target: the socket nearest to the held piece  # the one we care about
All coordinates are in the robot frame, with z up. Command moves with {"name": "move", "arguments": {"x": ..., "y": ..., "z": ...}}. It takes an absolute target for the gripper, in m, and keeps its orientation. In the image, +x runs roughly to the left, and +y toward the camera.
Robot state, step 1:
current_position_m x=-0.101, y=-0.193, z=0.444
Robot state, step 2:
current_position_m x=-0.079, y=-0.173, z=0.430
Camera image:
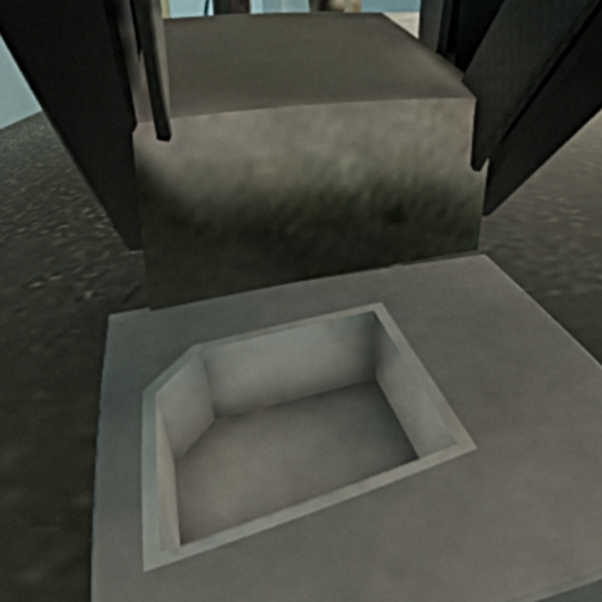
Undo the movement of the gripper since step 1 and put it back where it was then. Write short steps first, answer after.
Now at x=-0.079, y=-0.173, z=0.430
Move by x=-0.022, y=-0.020, z=0.014
x: -0.079 - 0.022 = -0.101
y: -0.173 - 0.020 = -0.193
z: 0.430 + 0.014 = 0.444
Final answer: {"name": "move", "arguments": {"x": -0.101, "y": -0.193, "z": 0.444}}
